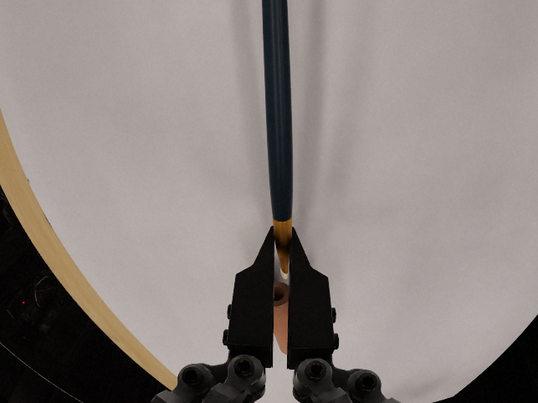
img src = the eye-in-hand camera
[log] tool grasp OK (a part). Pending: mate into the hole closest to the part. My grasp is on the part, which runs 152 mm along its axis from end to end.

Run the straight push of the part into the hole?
No. Tilt the part's rear end 5.7° to the left and 9.1° further from the camera, pivoting on its leading end. Shift the part 5.8 mm to the left and 6.7 mm nearer to the camera. Then guide it straight in.
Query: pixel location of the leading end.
(284, 277)
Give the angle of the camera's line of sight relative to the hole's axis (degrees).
37.7°
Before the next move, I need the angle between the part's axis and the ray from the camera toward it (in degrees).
32.1°
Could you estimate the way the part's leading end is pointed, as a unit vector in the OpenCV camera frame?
[0.04, 0.81, 0.58]
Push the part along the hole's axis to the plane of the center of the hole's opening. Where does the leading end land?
(284, 280)
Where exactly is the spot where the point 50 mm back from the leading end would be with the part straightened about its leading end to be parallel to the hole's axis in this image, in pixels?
(264, 193)
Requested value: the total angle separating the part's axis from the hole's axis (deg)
10.7°
